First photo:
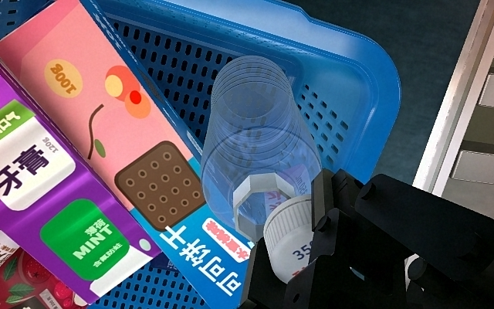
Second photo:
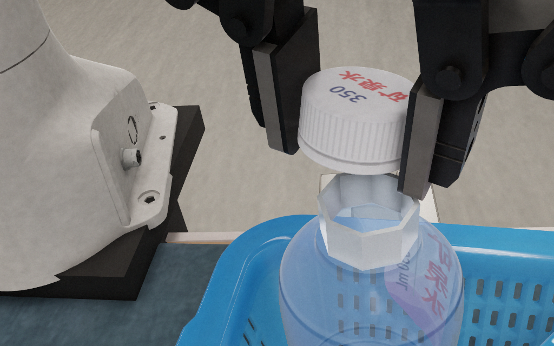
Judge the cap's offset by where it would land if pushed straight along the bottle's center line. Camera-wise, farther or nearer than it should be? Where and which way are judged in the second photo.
Farther
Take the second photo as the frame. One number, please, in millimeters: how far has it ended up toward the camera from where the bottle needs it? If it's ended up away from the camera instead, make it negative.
-14.4 mm
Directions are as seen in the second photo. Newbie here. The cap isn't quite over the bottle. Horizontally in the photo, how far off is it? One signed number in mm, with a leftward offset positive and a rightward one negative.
+2.7 mm
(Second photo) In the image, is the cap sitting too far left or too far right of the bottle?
Left
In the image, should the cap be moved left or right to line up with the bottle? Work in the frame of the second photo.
Right
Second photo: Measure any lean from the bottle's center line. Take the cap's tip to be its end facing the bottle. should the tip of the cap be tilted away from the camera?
yes
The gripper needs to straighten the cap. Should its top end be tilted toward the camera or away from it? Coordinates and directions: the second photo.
toward
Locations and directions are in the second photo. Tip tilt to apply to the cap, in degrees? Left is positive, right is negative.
-9.0°
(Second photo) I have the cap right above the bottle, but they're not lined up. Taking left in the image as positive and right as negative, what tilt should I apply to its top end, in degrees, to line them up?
9.0°
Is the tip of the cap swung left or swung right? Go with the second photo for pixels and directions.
It's swung left.
